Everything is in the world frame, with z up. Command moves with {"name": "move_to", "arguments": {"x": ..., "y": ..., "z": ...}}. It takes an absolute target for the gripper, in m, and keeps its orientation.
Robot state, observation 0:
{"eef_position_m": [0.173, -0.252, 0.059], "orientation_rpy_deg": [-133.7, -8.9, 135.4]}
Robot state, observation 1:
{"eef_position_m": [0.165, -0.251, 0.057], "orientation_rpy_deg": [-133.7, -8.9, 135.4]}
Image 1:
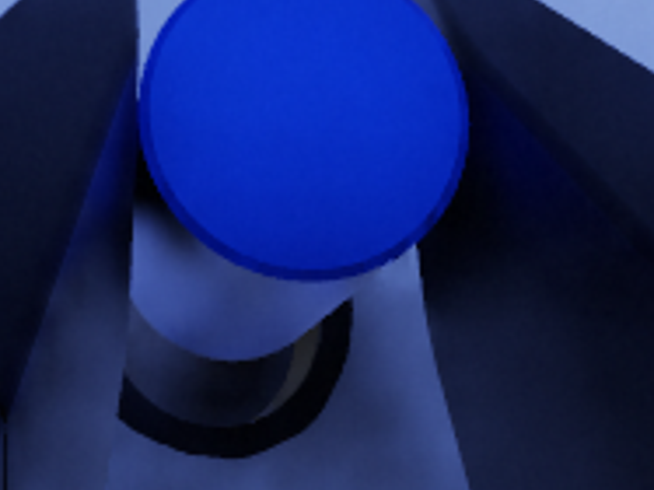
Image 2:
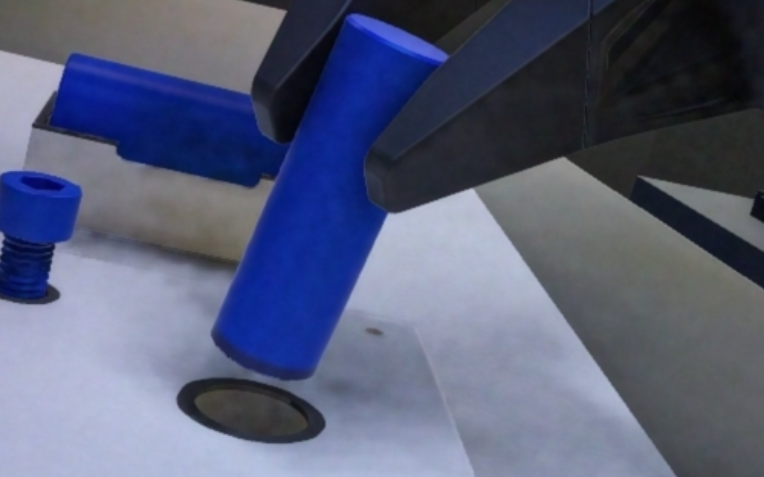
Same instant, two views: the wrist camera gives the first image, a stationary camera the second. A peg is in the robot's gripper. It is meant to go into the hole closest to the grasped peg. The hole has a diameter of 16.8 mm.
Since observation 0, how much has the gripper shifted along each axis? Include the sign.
[-0.008, 0.001, -0.002]
